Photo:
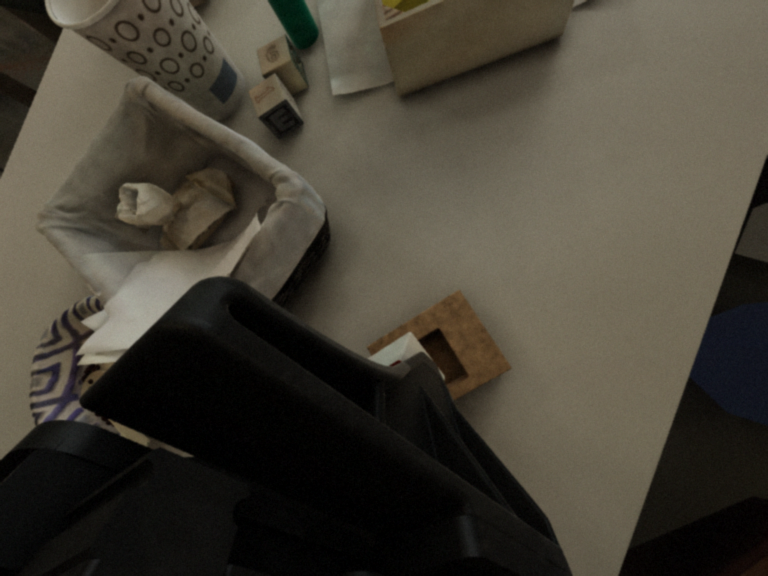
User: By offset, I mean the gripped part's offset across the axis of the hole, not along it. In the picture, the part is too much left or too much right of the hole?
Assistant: Too much left

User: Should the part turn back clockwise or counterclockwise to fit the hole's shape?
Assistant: clockwise

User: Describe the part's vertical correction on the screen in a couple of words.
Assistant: Move it down
